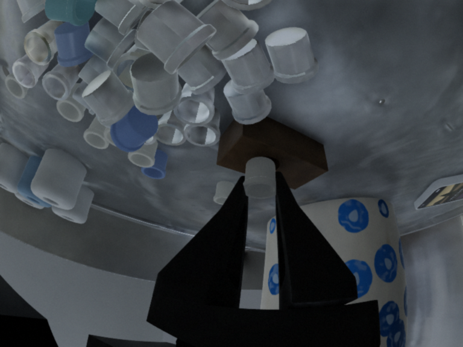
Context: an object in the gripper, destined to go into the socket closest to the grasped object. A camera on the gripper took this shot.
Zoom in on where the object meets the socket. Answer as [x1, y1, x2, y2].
[200, 110, 300, 210]
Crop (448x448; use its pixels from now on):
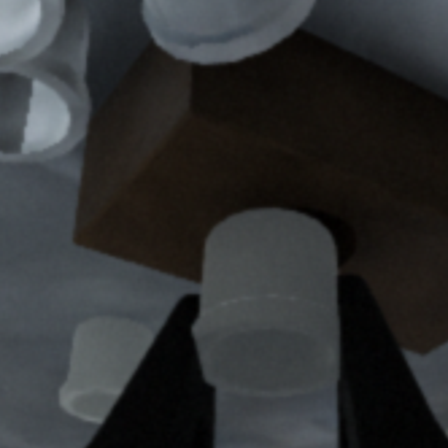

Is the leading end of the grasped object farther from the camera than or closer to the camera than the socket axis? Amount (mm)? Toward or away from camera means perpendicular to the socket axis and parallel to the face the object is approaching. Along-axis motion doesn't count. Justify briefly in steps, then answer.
Leading end at (270, 245), socket at (289, 245)
Gap along the axis ≈ 2.4 mm
Pushed straight in, it lands at (270, 229)
Its miss has a component of 15.4 px closer to the camera
Scale that way ≈ 4.08 px/mm
Offset = 15.4 / 4.08 = 3.8 mm
Answer: Closer, 3.8 mm

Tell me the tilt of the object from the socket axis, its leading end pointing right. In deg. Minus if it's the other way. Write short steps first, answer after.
Leading end at (270, 245)
10 mm back along its center line: (270, 312)
If it were straight, that would be at (269, 314)
The difference has a component of 0.4 px right
At about 8.12 px/mm, that's 0.4 / 8.12 = 0.0 mm
Its rear end leans asin(0.0 / 10) = 0° that way
Answer: 0

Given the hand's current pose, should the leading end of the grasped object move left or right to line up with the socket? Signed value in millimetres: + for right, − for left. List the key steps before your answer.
Leading end at (270, 245), socket at (289, 245)
Gap along the axis ≈ 2.4 mm
Pushed straight in, it lands at (270, 229)
Its miss has a component of 19.3 px left
Scale that way ≈ 7.58 px/mm
Offset = 19.3 / 7.58 = 2.5 mm
Answer: 2.5

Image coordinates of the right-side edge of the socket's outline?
(357, 244)

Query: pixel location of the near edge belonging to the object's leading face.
(269, 205)

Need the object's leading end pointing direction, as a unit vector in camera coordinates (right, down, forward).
[0.08, -0.84, 0.54]

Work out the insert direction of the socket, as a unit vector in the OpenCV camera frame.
[0.07, -0.87, 0.49]
